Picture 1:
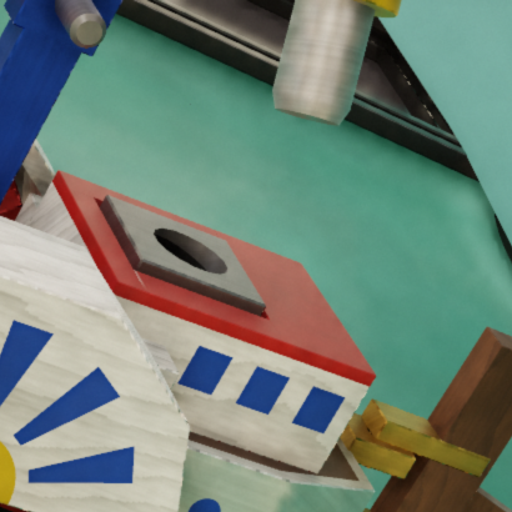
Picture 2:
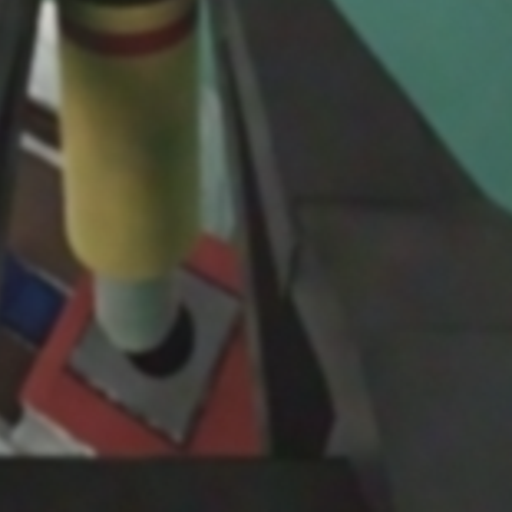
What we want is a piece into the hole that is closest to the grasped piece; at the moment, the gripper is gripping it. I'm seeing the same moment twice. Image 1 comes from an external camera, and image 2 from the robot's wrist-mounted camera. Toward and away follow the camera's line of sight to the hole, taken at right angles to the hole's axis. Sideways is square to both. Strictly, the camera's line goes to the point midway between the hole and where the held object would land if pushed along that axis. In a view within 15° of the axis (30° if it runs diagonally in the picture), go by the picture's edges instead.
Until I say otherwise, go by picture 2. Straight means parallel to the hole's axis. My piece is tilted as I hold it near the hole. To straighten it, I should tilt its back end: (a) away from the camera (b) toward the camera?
b
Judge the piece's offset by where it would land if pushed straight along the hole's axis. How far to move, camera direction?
6.5 mm away from the camera.
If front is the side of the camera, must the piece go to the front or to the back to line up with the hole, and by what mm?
To the back, 6.5 mm.
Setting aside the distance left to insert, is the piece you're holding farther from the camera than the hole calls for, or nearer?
Nearer
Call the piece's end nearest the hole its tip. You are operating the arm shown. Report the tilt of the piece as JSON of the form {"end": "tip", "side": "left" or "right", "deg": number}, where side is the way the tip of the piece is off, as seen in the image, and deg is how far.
{"end": "tip", "side": "left", "deg": 15}
